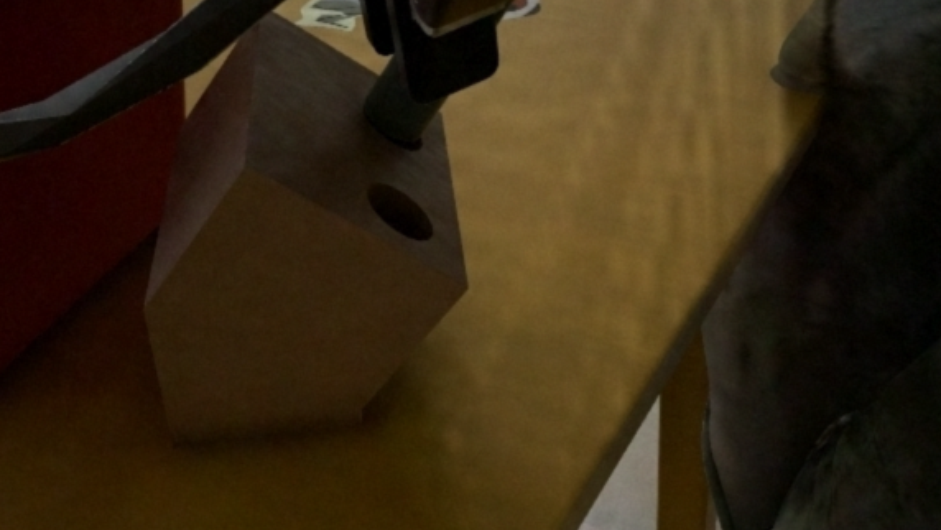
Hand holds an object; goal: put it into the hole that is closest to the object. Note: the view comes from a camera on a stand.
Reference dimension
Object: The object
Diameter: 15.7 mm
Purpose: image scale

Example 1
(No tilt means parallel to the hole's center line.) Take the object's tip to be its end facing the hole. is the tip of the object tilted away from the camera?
yes

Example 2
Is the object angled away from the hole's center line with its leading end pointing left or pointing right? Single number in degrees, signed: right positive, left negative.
+4

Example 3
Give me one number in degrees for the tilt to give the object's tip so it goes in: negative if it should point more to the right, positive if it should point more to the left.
+4°

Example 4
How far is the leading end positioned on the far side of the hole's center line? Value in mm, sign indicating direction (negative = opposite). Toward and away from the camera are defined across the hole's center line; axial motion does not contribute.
-1.3
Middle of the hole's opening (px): (392, 125)
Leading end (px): (390, 122)
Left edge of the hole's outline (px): (363, 102)
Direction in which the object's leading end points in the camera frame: [-0.52, 0.69, 0.51]
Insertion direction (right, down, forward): [-0.58, 0.68, 0.44]

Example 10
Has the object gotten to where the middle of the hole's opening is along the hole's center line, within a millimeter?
Yes
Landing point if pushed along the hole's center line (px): (388, 124)
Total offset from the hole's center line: 1.6 mm
